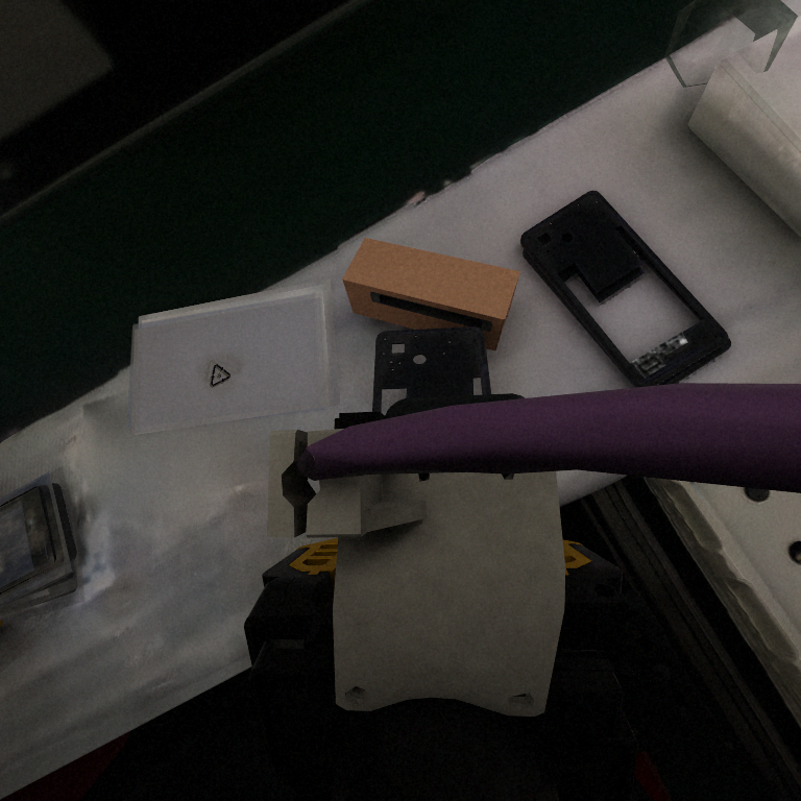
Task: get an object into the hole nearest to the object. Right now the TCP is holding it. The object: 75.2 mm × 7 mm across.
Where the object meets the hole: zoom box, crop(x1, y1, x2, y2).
crop(330, 220, 560, 450)
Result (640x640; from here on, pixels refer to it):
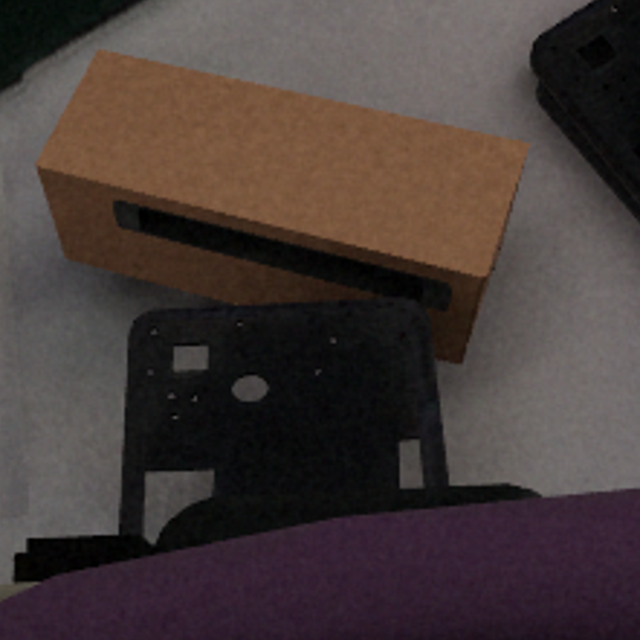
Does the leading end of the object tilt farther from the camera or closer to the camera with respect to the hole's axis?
farther
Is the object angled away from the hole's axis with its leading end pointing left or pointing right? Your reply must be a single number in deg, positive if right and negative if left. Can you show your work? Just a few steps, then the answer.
Leading end at (276, 308)
30 mm back along its center line: (280, 408)
If it were straight, that would be at (236, 406)
The difference has a component of 40.7 px right
At about 4.13 px/mm, that's 40.7 / 4.13 = 9.9 mm
Its tail end leans asin(9.9 / 30) = 19° that way, so its leading end points left
Answer: -19
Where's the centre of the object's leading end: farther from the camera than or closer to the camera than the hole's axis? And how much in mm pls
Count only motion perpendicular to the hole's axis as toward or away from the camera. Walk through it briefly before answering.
Leading end at (276, 308), hole at (276, 254)
Gap along the axis ≈ 15.8 mm
Pushed straight in, it lands at (296, 259)
Its miss has a component of 2.8 px closer to the camera
Scale that way ≈ 2.29 px/mm
Offset = 2.8 / 2.29 = 1.2 mm
Answer: 1.2 mm closer
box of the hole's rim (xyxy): [135, 206, 425, 303]
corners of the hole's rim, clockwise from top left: (135, 206), (425, 279), (420, 303), (140, 231)
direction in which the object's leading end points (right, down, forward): [0.01, -0.89, 0.46]
